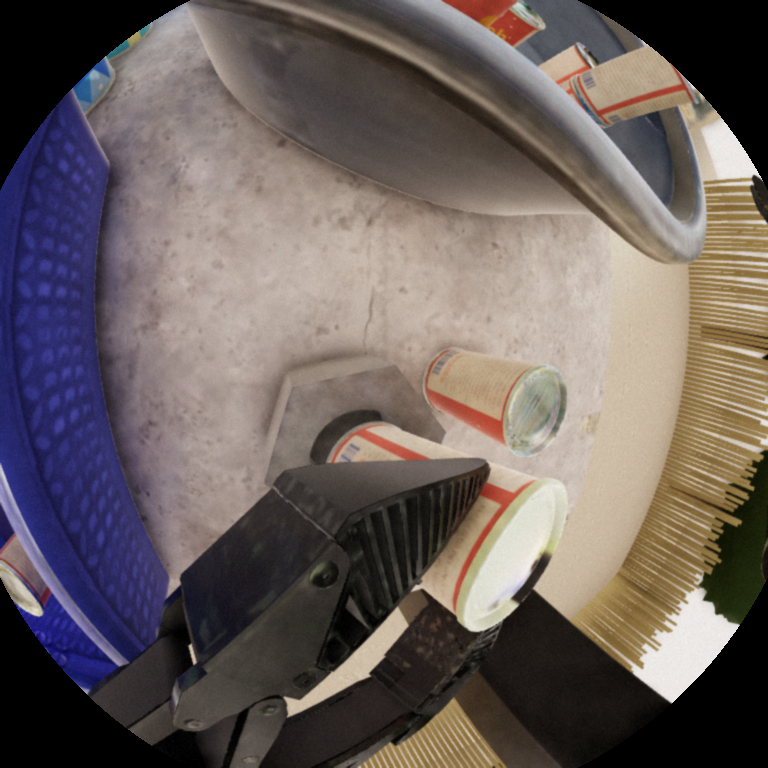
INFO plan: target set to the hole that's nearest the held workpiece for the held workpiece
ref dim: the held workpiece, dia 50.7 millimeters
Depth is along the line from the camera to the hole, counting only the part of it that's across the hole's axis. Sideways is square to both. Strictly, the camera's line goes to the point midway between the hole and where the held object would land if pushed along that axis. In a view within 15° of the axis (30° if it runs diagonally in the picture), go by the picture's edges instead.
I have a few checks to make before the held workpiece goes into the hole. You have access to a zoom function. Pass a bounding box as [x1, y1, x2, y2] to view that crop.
[170, 360, 540, 730]
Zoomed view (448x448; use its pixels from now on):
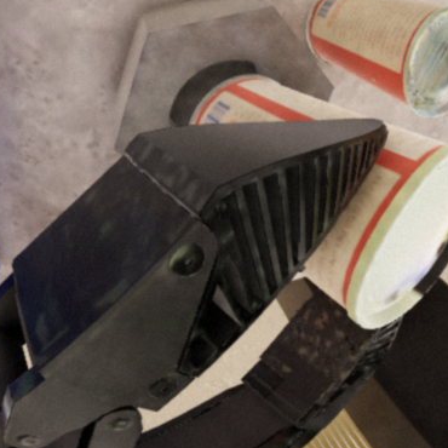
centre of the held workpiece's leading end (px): (243, 134)
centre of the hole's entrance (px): (231, 120)
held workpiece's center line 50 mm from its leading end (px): (326, 186)
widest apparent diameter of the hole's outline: 124 px
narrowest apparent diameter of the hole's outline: 107 px
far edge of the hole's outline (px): (259, 160)
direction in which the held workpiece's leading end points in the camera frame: [-0.53, -0.09, 0.84]
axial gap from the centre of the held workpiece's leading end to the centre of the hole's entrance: 7.8 mm
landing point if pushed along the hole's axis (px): (238, 126)
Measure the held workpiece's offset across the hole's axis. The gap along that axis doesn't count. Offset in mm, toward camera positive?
-4.5 mm
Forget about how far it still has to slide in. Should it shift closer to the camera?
Yes
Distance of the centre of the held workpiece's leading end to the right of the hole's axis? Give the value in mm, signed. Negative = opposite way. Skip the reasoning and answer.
0.9
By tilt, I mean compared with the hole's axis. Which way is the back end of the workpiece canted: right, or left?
It's canted right.
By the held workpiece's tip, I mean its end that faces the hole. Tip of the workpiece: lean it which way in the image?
Right
